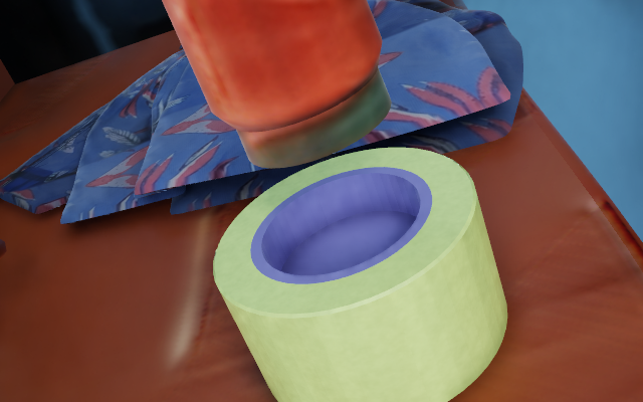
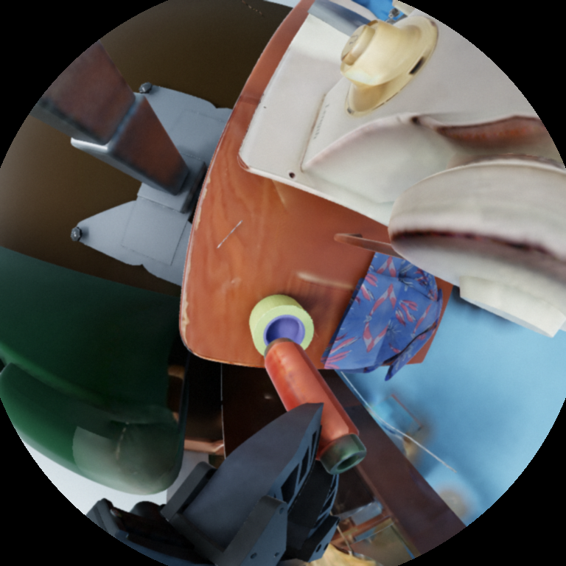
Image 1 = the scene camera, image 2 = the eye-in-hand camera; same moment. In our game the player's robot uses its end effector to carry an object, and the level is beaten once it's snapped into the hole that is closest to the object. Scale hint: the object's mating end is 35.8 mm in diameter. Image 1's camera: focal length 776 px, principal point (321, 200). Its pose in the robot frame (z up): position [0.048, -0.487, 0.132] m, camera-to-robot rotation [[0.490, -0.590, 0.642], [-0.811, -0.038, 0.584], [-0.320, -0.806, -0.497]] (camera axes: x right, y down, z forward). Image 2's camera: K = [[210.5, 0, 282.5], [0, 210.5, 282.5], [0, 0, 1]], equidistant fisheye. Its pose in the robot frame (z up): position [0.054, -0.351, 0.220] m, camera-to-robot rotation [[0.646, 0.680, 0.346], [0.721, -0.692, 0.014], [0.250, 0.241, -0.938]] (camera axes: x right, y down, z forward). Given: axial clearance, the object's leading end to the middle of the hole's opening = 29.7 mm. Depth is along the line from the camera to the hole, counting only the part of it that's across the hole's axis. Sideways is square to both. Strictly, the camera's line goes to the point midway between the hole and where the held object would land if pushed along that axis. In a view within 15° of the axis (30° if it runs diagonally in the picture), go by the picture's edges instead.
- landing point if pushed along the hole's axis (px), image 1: (361, 239)
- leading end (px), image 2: (281, 353)
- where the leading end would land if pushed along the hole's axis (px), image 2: (274, 337)
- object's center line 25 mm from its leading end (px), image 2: (290, 368)
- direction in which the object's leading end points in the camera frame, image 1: [0.36, 0.82, 0.45]
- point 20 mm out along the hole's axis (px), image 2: (290, 344)
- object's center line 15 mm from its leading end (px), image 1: (290, 60)
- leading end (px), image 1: (318, 126)
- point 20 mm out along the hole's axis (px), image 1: (311, 149)
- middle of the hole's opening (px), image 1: (339, 220)
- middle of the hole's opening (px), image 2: (284, 334)

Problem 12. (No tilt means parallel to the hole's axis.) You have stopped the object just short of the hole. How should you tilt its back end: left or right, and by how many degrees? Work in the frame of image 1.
Right, 2°

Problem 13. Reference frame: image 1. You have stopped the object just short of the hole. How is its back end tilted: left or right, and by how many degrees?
Left, 2°

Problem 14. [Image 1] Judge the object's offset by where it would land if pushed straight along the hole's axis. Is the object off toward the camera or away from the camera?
toward the camera

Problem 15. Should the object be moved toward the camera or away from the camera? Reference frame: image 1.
away from the camera
